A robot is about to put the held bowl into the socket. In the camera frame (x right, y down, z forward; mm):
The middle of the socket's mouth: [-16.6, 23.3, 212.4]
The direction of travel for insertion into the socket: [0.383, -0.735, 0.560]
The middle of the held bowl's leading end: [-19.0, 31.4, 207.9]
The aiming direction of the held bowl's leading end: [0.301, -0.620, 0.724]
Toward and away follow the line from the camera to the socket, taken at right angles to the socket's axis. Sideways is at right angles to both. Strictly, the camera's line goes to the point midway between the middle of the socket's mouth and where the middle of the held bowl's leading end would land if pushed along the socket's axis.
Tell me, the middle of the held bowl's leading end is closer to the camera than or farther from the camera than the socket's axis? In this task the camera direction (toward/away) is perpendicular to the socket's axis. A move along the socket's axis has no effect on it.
farther

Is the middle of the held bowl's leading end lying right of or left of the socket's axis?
right

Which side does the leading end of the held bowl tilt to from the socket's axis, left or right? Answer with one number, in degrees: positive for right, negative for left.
-1

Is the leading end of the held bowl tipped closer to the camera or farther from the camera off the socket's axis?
farther
